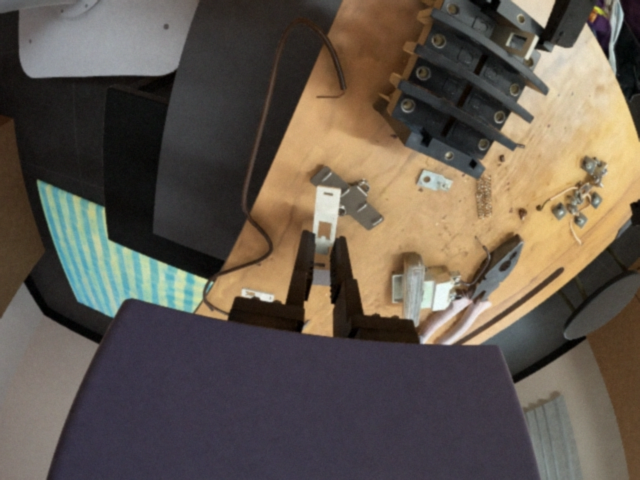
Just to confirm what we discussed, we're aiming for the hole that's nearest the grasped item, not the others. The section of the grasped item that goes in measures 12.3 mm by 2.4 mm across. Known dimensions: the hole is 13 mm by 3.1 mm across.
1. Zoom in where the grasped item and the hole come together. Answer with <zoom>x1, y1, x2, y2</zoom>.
<zoom>260, 180, 400, 320</zoom>
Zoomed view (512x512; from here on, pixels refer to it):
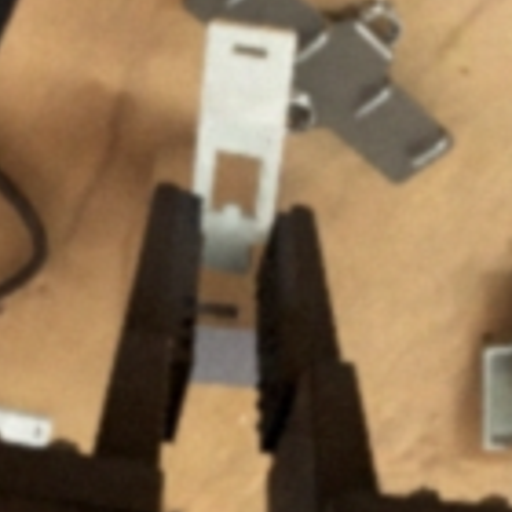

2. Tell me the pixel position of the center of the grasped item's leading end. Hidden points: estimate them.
(225, 268)

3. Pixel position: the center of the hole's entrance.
(203, 308)

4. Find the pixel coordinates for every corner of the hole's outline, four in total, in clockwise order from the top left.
(166, 298), (239, 305), (239, 318), (165, 311)

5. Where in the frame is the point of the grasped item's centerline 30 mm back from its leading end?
(245, 87)

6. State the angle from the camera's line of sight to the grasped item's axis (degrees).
60 degrees

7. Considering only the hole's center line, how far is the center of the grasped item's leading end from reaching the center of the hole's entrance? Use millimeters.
19.8 mm

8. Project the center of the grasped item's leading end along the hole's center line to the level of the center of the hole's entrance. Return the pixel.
(212, 351)

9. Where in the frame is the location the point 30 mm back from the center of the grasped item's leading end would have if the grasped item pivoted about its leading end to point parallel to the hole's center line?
(249, 113)

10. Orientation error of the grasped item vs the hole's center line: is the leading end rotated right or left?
Right

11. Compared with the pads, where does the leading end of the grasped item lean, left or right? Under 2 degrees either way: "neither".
Right

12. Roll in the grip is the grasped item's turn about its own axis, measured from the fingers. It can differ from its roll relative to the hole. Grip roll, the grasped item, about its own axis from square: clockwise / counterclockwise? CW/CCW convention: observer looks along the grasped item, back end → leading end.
Clockwise

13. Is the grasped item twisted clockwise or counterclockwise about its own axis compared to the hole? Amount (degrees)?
Clockwise, 12 degrees

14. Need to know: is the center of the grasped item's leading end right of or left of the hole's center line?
Right

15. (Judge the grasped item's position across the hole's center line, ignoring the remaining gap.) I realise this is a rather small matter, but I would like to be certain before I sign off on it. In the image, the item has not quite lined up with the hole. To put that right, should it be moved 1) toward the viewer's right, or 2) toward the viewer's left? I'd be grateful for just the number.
2

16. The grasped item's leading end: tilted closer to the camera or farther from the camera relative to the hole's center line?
Closer

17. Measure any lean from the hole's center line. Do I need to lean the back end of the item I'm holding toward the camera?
Yes.

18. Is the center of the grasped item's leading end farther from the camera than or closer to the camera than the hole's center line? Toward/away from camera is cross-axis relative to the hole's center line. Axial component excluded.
Closer
